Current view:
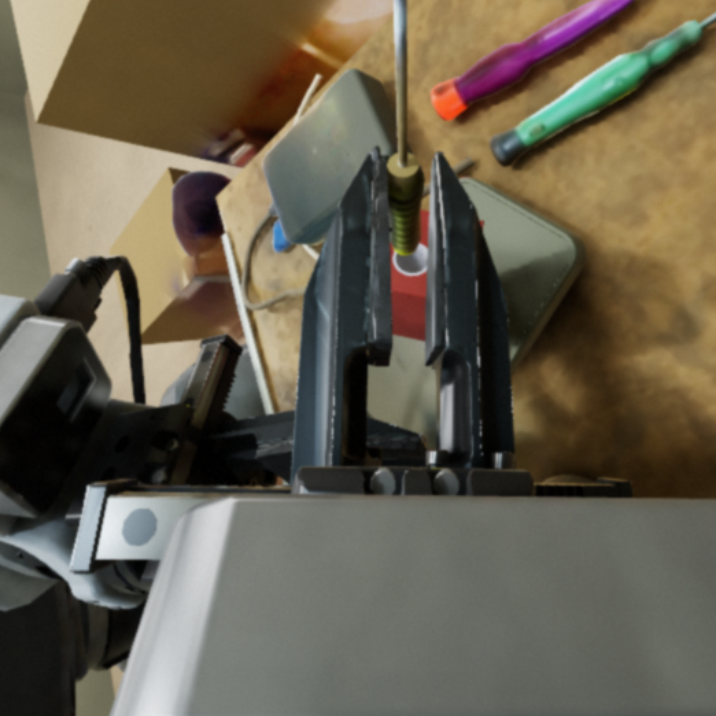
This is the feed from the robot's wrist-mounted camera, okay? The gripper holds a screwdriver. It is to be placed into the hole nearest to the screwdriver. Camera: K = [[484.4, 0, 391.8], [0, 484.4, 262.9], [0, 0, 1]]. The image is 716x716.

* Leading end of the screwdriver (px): [405, 244]
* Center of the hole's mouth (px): [412, 258]
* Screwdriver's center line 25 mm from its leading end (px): [404, 199]
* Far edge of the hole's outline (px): [412, 244]
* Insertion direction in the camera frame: [0.02, 0.47, 0.88]
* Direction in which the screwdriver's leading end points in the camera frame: [0.04, 0.46, 0.89]
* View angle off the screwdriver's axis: 30 degrees
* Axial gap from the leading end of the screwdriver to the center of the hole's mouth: 0.016 m
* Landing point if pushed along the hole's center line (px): [405, 267]
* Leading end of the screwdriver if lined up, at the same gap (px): [413, 234]
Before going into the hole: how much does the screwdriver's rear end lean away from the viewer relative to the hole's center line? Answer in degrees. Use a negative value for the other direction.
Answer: 0
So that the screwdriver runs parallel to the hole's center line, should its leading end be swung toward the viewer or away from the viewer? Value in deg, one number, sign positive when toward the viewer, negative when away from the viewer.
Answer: 0
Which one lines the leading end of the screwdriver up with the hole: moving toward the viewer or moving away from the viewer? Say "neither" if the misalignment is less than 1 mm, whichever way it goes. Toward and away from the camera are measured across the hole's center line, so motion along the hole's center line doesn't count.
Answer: Away
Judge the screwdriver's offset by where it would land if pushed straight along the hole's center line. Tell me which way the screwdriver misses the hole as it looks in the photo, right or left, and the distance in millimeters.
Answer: Left, 2 millimeters
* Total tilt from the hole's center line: 1 degree
